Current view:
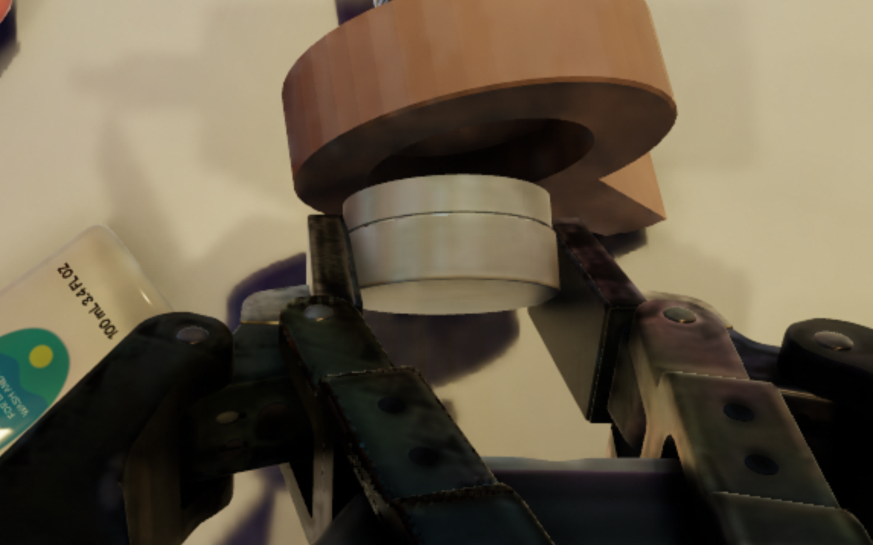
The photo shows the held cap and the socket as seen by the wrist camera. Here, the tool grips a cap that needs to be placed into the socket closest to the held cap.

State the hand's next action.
Tilt the cap's tail end 8 degrees to the right, pivoting on its leading end. Move the cap 7.6 mm to the right and 4.5 mm further from the camera. Then push it straight in.
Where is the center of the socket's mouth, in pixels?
(477, 165)
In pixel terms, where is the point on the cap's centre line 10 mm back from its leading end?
(446, 257)
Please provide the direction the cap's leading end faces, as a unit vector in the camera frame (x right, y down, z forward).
[0.01, -0.97, 0.25]
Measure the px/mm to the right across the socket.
5.4
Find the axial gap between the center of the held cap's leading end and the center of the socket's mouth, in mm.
8.0
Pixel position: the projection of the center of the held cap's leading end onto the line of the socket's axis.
(485, 204)
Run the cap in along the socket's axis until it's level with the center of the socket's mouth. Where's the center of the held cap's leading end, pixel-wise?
(436, 165)
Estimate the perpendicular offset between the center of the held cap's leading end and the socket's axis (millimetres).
8.8
